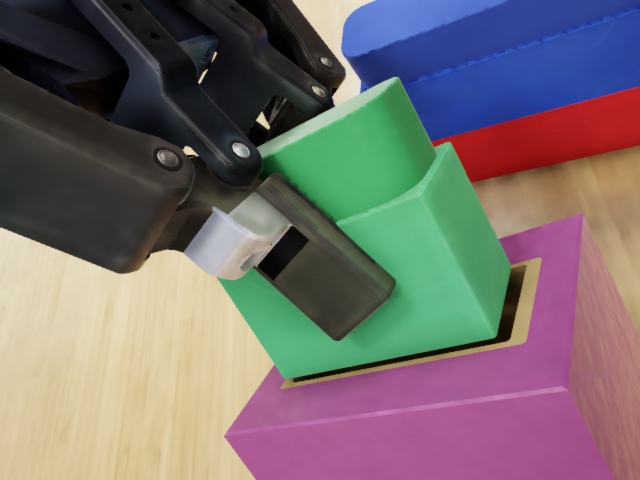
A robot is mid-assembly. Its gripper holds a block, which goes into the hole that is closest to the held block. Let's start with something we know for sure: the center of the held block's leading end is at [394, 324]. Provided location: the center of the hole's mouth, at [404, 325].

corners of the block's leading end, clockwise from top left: [324, 315], [512, 265], [496, 338], [283, 380]
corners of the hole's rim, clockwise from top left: [335, 315], [527, 264], [509, 340], [291, 383]
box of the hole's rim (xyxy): [291, 264, 527, 383]
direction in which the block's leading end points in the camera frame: [0.49, 0.83, 0.27]
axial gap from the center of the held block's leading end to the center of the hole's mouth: 1.1 mm
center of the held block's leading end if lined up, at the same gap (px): [403, 322]
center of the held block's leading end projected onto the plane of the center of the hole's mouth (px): [395, 327]
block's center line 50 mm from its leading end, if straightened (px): [300, 167]

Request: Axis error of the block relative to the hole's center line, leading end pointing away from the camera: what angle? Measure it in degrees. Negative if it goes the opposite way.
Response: +1

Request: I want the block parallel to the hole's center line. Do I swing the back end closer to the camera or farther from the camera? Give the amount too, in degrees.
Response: farther, 1°

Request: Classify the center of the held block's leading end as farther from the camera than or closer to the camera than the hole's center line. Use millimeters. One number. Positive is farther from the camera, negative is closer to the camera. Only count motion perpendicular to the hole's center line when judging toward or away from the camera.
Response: +1.8

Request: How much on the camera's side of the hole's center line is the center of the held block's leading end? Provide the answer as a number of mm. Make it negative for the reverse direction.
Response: -1.8

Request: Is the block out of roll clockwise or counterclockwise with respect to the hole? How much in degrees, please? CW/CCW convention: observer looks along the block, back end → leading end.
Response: counterclockwise, 1°

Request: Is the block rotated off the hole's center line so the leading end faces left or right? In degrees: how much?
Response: left, 1°
